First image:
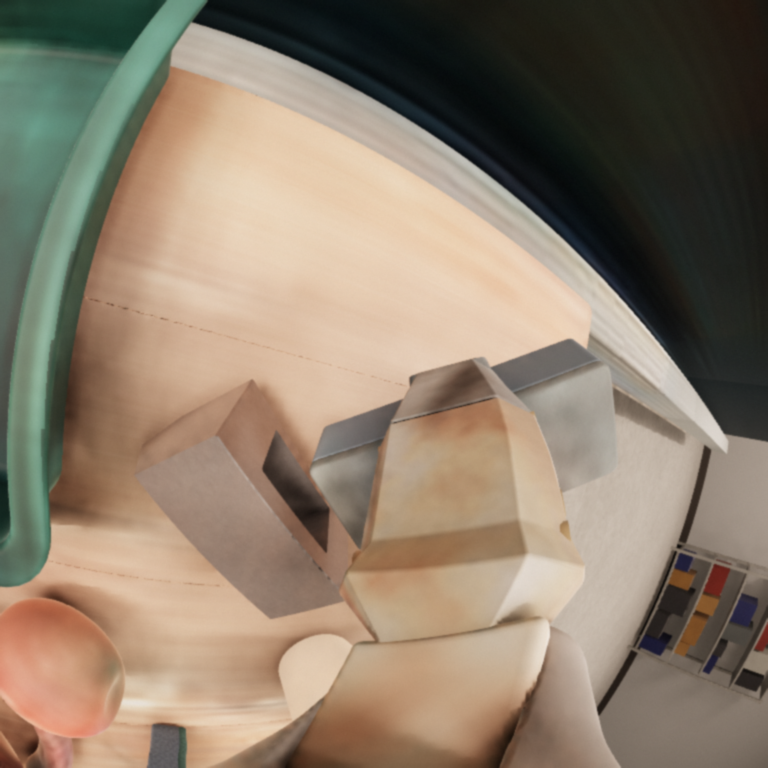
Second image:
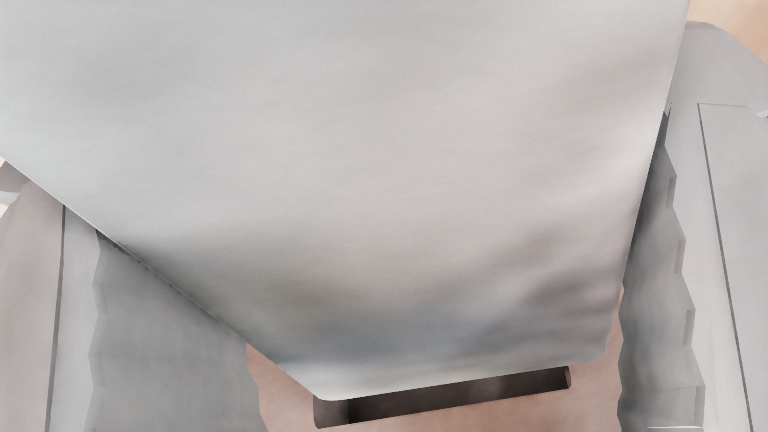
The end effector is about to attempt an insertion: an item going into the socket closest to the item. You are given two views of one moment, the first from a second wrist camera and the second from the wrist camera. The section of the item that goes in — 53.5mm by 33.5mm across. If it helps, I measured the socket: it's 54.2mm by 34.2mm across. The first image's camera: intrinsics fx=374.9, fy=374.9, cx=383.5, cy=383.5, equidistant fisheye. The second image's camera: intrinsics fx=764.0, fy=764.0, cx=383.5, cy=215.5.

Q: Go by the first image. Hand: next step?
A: Tilt the item's back end 5° up in the image and 5° away from the camera, pivoting on its leading end. Shift the item 0.0065 m up in the image and 0.0023 m towards the camera. Then slide it straight in.
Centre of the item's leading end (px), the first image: (340, 491)
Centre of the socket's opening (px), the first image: (300, 492)
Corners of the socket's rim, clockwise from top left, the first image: (276, 429), (329, 508), (327, 554), (261, 469)
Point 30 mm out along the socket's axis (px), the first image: (357, 469)
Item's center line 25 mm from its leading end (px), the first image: (390, 477)
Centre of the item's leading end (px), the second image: (448, 298)
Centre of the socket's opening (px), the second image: (430, 332)
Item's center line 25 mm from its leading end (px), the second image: (431, 250)
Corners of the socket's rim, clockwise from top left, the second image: (309, 285), (540, 241), (573, 387), (313, 429)
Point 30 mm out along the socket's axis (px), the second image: (400, 268)
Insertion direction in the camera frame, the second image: [0.24, 0.52, 0.82]
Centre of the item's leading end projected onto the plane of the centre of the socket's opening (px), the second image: (462, 333)
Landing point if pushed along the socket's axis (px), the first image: (307, 504)
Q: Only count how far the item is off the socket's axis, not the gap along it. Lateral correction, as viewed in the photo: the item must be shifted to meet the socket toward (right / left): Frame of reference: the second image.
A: Left
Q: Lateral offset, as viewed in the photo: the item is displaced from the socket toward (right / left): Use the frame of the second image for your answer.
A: Right
